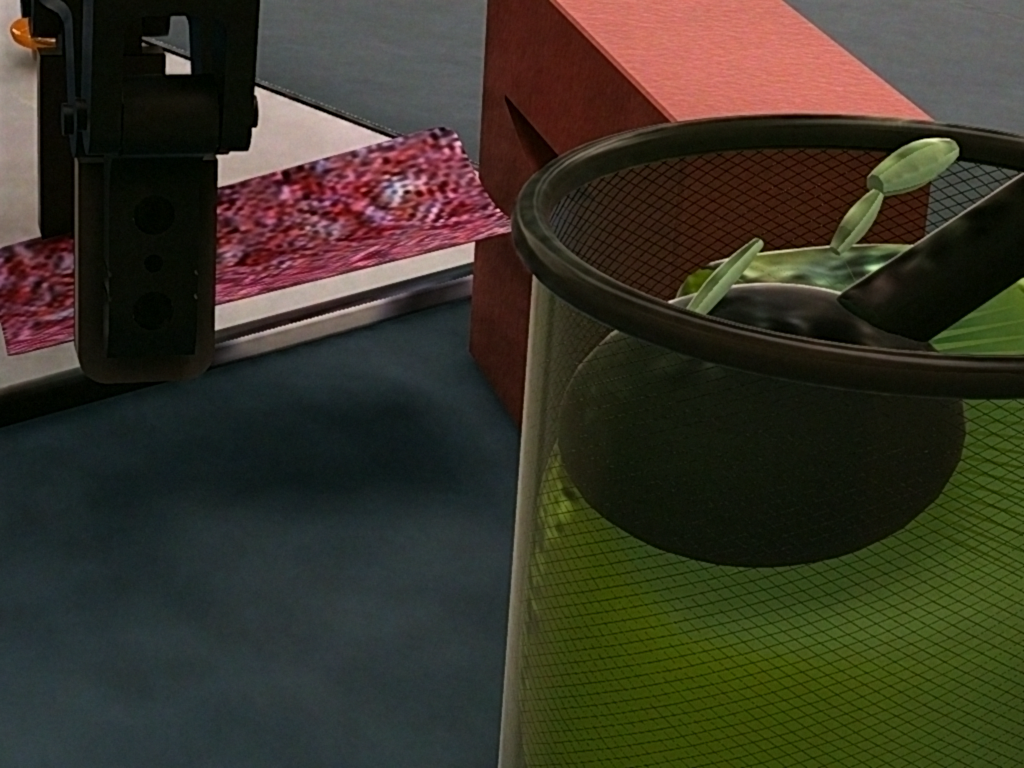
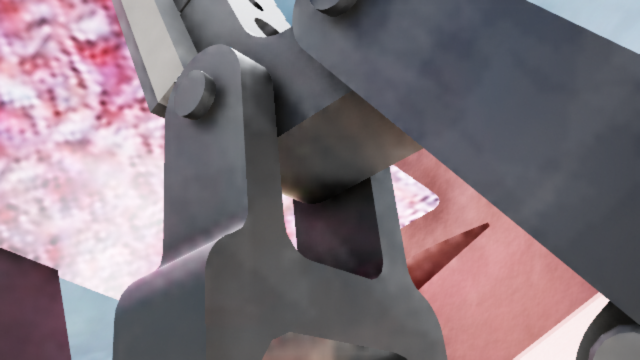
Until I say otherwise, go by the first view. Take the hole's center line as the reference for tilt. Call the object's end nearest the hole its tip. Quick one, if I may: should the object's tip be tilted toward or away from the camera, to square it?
Away
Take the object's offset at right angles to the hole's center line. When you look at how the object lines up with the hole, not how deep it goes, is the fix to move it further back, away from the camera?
No
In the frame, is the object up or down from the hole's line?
It's down from the line in the frame.
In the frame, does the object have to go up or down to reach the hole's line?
It has to go up in the frame.
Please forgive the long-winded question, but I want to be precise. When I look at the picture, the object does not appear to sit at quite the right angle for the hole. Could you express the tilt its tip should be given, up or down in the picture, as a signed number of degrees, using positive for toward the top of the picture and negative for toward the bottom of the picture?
-12°
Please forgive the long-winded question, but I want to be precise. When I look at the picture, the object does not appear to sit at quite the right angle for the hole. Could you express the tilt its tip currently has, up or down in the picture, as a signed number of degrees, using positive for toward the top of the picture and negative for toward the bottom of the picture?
+12°
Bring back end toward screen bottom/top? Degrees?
Toward screen top, 12°
